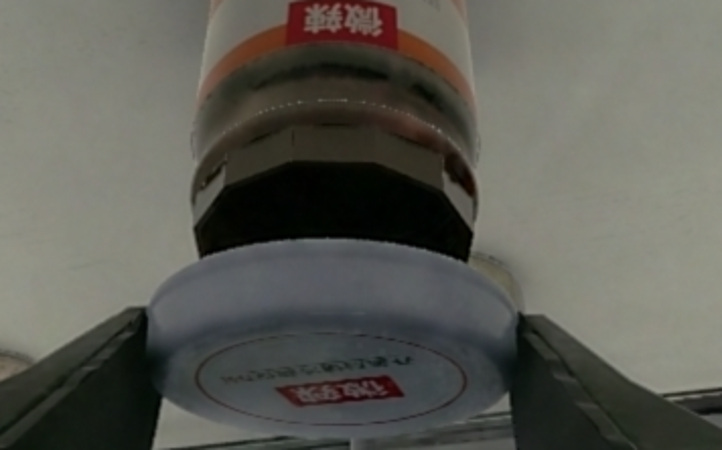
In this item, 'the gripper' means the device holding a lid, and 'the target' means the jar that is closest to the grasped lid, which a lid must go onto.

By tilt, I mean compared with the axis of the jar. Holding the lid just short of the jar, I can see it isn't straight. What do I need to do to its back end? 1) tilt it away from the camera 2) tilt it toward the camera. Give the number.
2

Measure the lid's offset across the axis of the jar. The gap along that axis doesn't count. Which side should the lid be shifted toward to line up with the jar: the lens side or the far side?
the far side

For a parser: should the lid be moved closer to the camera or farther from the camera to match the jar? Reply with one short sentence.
It should be moved farther from the camera.
